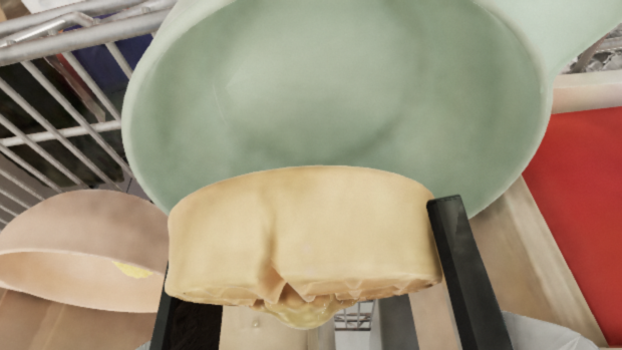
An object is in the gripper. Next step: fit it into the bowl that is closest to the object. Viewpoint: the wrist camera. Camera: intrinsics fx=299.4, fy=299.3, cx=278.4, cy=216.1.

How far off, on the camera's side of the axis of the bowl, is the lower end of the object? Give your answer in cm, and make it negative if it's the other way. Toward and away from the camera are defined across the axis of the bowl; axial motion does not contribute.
0.16
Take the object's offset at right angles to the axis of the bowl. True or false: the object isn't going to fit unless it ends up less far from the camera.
False
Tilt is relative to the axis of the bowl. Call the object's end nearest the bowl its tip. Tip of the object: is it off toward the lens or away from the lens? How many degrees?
Toward the lens, 14°
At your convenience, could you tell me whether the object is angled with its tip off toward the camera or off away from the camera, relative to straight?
Toward
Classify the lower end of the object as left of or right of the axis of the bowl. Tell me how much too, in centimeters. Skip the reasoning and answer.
Left, 0.66 cm
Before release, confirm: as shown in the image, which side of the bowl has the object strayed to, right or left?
Left
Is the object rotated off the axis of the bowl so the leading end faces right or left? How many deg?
Left, 2°
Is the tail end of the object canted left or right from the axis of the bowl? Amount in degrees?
Right, 2°
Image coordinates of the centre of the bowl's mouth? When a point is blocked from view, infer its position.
[318, 187]
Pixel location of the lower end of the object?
[298, 218]
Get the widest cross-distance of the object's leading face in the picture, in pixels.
259 px
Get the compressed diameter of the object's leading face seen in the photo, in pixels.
84 px
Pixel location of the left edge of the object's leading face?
[182, 226]
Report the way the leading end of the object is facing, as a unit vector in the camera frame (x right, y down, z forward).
[-0.04, -0.95, 0.32]
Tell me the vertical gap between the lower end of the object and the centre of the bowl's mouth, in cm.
1.25 cm
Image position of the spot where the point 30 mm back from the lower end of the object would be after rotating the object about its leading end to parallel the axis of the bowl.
[299, 321]
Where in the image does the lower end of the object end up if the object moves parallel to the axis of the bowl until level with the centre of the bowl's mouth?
[297, 185]
